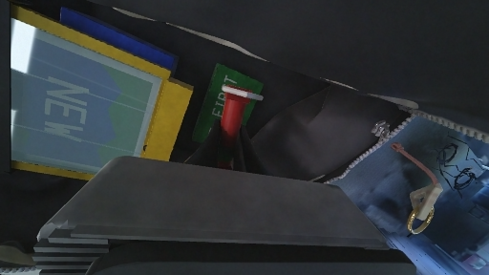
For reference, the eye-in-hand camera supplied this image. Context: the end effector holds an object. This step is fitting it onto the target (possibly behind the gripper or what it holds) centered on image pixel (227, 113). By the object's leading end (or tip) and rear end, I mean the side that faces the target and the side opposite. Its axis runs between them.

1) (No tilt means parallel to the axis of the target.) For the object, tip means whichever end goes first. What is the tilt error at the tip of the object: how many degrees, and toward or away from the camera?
9° away from the camera

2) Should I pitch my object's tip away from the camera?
No.

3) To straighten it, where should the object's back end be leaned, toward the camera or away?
It should be leaned away from the camera.

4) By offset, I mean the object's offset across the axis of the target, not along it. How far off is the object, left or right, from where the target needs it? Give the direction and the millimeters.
7 mm left

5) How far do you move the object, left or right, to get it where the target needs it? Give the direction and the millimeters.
7 mm right

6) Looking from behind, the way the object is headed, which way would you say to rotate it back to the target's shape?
Clockwise.

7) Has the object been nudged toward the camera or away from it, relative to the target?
Away from it

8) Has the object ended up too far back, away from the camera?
Yes

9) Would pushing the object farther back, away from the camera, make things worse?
Yes
